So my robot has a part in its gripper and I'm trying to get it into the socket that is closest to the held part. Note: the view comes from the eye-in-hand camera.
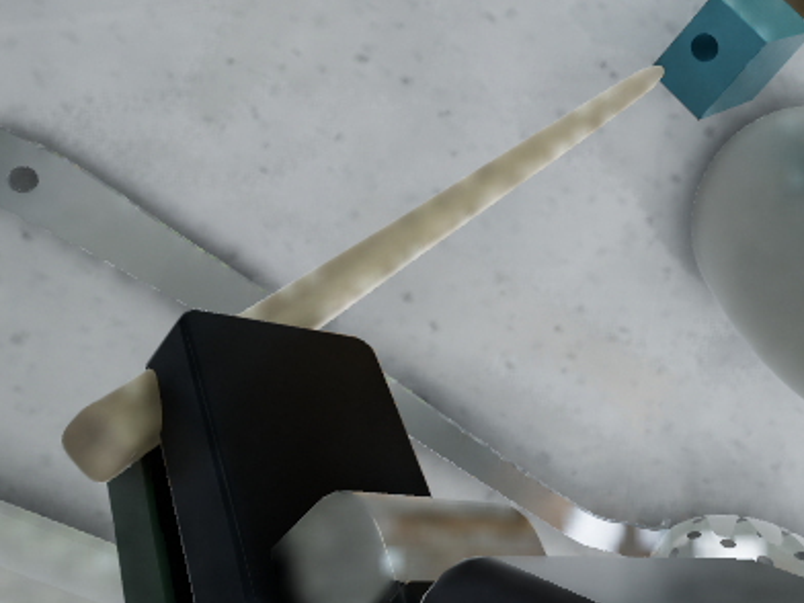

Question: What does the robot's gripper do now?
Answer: Tilt the part's back end 5° toward the top of the picture and 9° further from the camera, pivoting on its leading end. Shift the part 3.0 mm toward the top of the picture. Then push it straight in.
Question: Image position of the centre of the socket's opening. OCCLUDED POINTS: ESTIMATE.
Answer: (704, 47)
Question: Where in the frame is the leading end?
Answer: (659, 70)
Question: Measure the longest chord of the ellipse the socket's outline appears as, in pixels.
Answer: 29
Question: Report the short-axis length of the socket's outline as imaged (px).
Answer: 27
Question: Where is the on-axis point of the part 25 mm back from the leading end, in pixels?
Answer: (635, 86)
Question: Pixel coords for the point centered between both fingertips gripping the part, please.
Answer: (236, 382)
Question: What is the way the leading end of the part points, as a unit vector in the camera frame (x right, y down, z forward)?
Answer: [0.27, -0.14, 0.95]
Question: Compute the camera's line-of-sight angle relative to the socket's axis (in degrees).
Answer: 21
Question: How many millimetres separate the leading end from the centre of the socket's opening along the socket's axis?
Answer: 33.9 mm
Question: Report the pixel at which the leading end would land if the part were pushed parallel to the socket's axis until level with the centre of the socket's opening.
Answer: (707, 58)
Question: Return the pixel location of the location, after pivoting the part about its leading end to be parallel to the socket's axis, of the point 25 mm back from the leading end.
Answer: (617, 80)
